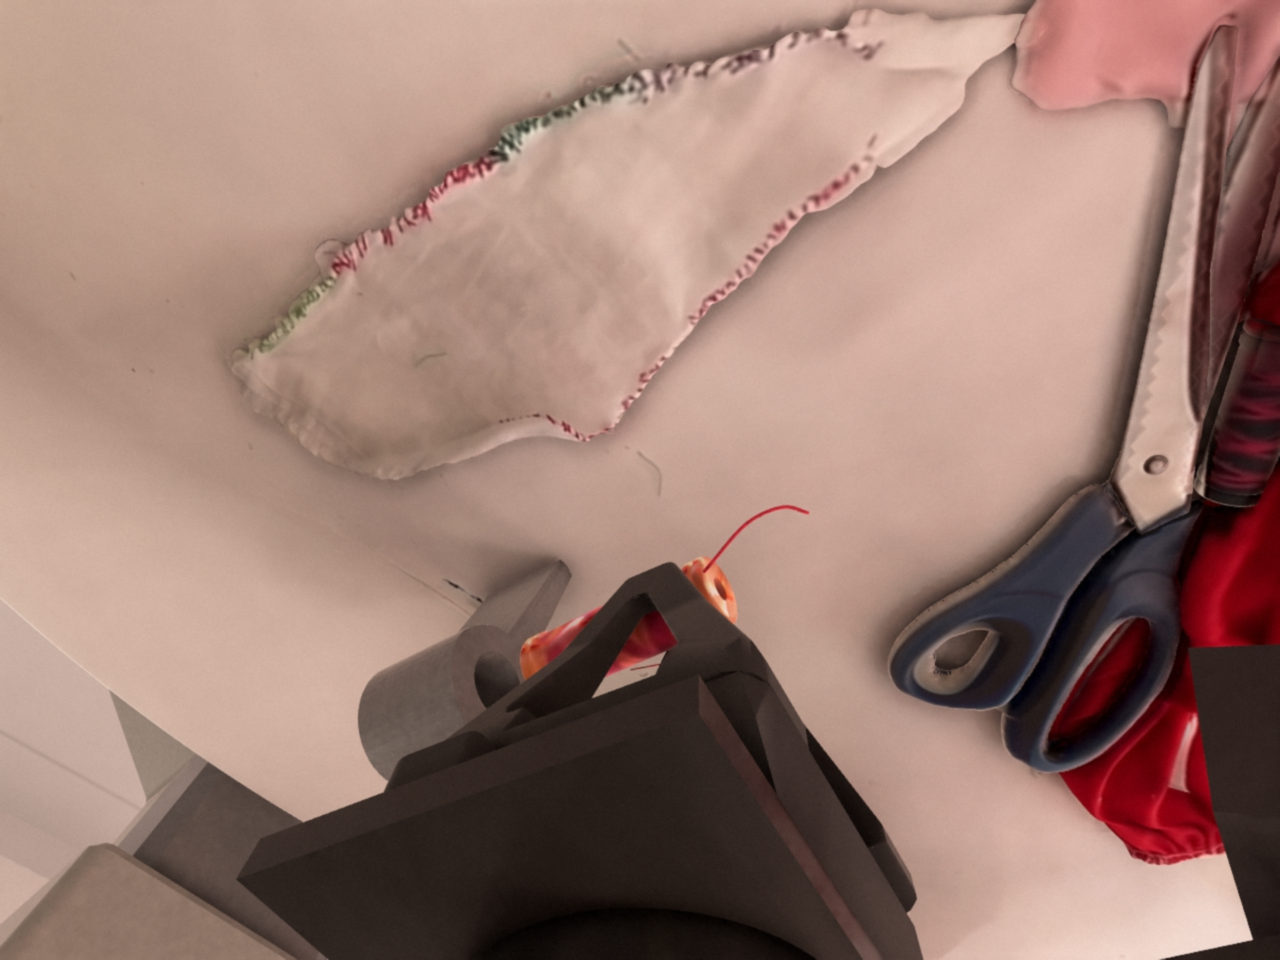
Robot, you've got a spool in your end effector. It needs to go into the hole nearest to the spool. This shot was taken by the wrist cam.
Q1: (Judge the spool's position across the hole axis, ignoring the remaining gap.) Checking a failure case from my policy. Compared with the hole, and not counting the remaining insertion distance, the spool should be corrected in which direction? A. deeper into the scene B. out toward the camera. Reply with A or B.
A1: A
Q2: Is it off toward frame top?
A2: No
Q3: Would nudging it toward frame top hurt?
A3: No
